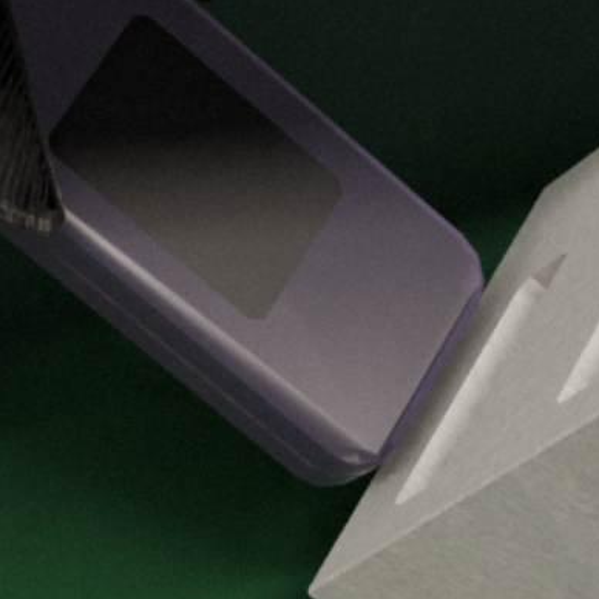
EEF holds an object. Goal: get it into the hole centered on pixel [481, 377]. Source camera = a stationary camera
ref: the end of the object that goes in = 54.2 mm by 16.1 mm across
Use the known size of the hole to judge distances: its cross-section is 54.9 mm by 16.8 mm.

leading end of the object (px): (419, 388)
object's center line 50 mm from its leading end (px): (206, 207)
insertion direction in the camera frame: [0.76, 0.61, 0.22]
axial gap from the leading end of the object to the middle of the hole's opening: 3.5 mm
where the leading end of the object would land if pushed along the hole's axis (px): (434, 400)
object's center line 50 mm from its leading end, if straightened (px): (198, 213)
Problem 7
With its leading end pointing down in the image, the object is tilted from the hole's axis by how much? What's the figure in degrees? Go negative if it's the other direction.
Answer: 2
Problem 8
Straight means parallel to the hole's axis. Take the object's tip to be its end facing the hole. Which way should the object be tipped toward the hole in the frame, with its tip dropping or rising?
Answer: rising
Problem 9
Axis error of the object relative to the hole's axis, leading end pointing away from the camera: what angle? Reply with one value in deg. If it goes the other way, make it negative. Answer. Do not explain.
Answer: 4
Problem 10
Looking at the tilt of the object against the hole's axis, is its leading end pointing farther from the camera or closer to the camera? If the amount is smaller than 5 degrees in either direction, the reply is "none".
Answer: none
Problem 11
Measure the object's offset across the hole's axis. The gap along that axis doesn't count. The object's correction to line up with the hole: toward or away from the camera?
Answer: Toward
